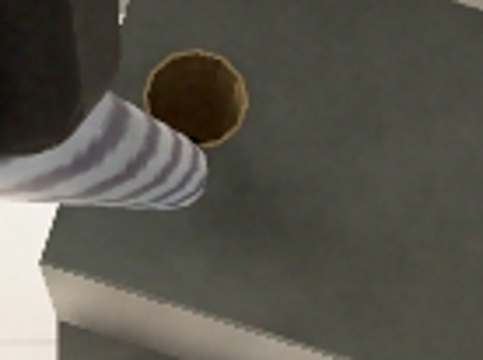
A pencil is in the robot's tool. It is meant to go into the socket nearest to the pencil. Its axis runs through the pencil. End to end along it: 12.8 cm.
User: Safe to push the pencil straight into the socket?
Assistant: No. Tilt the pencil's tail end 7° right and 14° to the far side, pivoting on its leading end. Shift the pencil 8.9 mm to the far side. Then push it straight in.
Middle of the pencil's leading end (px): (171, 172)
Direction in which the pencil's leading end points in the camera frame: [0.18, -0.03, 0.98]
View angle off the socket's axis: 18°
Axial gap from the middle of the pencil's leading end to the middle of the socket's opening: 2.8 mm
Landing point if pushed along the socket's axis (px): (169, 178)
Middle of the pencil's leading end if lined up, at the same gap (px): (197, 90)
